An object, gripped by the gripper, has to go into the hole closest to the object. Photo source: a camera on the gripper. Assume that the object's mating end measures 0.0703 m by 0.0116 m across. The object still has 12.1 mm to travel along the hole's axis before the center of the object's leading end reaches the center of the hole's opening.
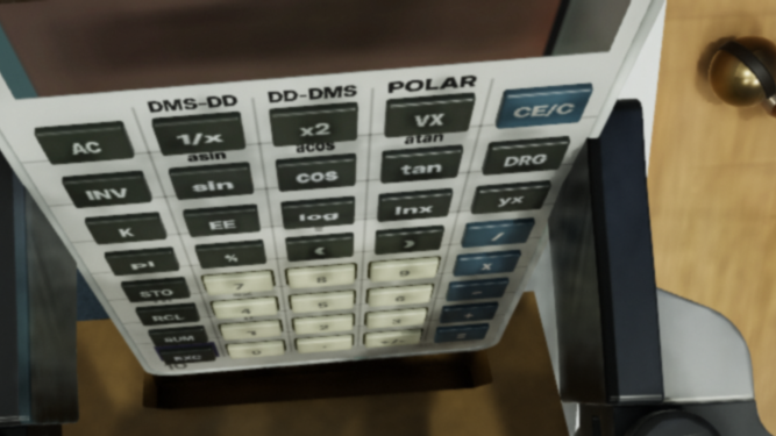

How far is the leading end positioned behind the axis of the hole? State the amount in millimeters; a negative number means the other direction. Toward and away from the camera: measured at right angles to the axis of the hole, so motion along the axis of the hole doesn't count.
-0.3
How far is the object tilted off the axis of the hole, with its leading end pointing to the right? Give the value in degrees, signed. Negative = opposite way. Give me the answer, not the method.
1
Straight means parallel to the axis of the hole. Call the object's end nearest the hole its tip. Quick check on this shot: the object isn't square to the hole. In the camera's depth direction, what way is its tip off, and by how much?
Away from the camera, 11°
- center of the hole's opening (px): (316, 366)
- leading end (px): (320, 339)
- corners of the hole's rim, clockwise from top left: (144, 347), (481, 324), (494, 386), (142, 411)
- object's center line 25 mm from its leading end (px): (317, 290)
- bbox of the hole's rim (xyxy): [142, 324, 494, 411]
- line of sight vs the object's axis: 20 deg
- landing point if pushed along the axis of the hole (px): (320, 368)
